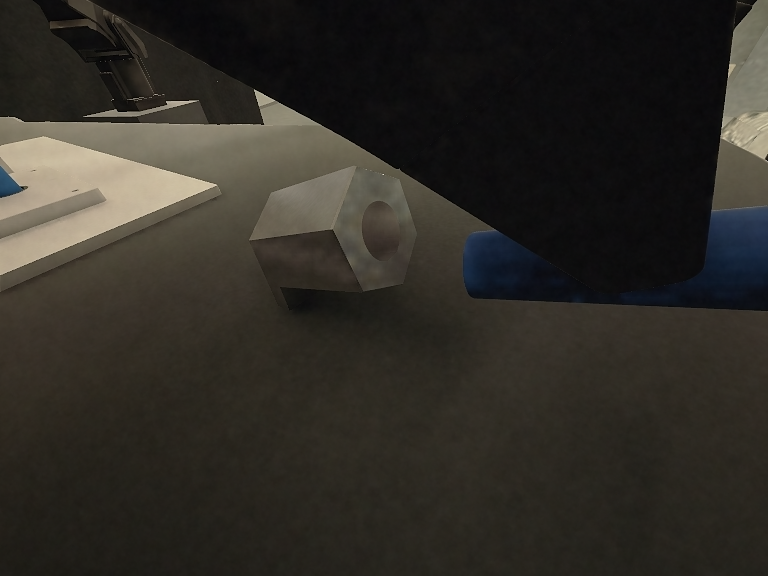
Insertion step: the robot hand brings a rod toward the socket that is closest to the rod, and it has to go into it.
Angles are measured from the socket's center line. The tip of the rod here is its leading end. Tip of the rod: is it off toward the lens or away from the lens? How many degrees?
Toward the lens, 4°
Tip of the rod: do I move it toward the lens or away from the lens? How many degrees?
Away from the lens, 4°
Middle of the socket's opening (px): (382, 231)
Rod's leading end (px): (468, 265)
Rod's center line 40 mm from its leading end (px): (750, 260)
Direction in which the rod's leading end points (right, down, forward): [-0.82, -0.03, 0.58]
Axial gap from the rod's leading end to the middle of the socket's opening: 25.0 mm
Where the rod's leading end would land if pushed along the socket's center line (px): (382, 266)
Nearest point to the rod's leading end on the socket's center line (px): (470, 222)
